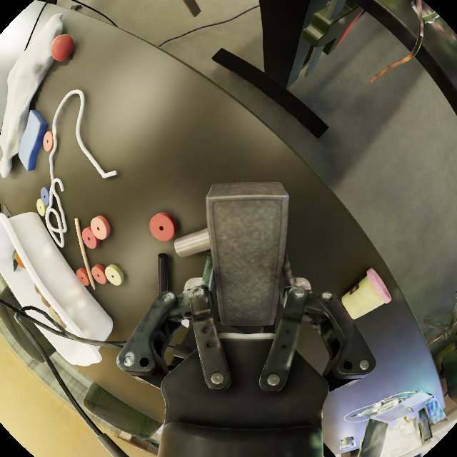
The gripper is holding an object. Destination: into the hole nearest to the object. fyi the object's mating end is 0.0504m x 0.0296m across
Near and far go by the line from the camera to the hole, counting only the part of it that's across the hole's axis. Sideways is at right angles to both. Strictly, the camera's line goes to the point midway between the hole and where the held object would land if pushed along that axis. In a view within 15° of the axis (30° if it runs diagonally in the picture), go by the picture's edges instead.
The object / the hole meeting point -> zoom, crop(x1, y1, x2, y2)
crop(150, 170, 410, 430)
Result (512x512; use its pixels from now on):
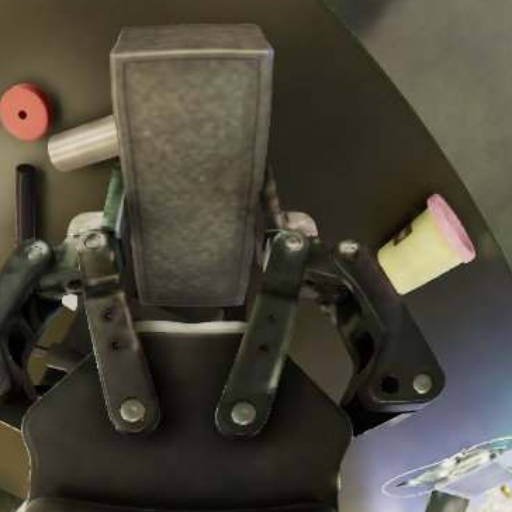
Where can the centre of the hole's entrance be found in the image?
[178, 311]
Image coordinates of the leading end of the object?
[191, 284]
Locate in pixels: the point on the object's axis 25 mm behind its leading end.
[191, 252]
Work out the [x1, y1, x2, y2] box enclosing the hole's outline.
[126, 273, 224, 350]
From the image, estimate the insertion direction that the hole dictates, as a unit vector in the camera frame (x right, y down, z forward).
[-0.37, 0.84, 0.39]
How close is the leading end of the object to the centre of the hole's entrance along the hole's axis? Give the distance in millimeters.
22.9 mm
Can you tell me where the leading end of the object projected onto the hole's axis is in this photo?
[197, 286]
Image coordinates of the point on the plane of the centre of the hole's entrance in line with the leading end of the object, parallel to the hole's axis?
[173, 310]
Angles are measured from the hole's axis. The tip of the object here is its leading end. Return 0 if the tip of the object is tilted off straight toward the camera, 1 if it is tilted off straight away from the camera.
1
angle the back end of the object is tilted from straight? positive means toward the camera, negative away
+16°
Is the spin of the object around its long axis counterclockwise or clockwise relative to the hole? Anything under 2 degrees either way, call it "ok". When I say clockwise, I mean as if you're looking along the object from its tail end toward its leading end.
Counterclockwise
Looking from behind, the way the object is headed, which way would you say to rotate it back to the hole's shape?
Clockwise.
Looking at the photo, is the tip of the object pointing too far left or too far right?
It's pointing too far right.
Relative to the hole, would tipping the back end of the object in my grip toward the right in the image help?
Yes
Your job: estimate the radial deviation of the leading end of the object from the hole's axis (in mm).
3.1
